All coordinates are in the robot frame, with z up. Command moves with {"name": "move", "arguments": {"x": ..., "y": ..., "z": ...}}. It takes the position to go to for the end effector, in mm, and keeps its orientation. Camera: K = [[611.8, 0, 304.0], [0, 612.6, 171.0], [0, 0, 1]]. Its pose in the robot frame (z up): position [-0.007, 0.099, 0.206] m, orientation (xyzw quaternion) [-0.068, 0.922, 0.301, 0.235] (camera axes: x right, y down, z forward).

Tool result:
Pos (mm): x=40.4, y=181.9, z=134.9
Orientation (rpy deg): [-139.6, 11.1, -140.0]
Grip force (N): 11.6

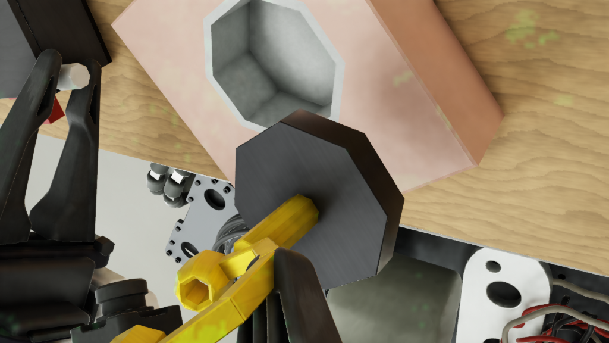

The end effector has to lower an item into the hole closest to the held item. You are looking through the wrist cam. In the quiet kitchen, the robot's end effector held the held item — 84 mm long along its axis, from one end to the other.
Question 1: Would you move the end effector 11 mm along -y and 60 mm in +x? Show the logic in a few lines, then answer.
Now at x=40.4, y=181.9, z=134.9
Move by x=60.0, y=-11.0, z=0.0
x: 40.4 + 60.0 = 100.4
y: 181.9 - 11.0 = 170.9
z: 134.9 + 0.0 = 134.9
Final answer: {"name": "move", "arguments": {"x": 100.4, "y": 170.9, "z": 134.9}}
